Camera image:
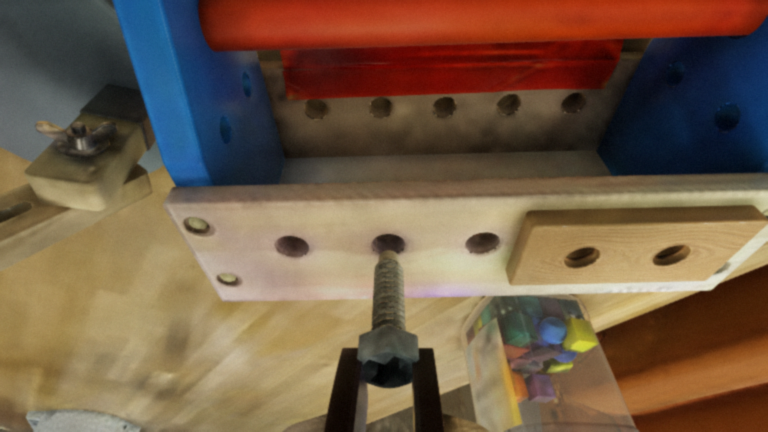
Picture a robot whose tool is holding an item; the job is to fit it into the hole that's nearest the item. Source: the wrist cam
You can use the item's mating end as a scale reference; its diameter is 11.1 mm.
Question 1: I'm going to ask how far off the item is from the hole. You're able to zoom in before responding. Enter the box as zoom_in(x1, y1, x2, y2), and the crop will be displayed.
zoom_in(320, 190, 480, 350)
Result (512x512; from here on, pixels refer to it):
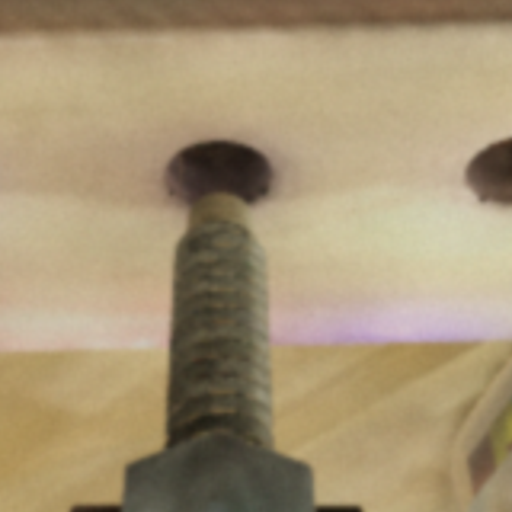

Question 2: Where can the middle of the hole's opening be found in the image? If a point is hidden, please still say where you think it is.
(217, 177)

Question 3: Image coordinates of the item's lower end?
(220, 215)

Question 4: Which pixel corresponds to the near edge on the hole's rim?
(216, 142)

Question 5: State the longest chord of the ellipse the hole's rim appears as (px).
107 px

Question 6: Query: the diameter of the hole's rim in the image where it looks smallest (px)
67 px

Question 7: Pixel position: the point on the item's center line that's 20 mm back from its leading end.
(219, 332)

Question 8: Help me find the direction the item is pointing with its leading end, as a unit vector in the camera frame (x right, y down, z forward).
[0.02, -0.58, 0.82]

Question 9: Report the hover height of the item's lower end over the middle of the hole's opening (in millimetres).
7.5 mm

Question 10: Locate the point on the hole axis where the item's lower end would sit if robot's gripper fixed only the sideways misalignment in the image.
(219, 222)

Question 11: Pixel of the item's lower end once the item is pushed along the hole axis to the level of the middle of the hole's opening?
(219, 170)

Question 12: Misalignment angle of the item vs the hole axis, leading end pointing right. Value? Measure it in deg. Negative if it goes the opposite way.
2

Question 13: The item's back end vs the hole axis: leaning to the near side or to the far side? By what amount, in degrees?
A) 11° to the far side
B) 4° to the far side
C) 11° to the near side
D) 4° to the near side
C

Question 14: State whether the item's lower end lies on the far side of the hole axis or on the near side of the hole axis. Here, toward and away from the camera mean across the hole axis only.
Near side
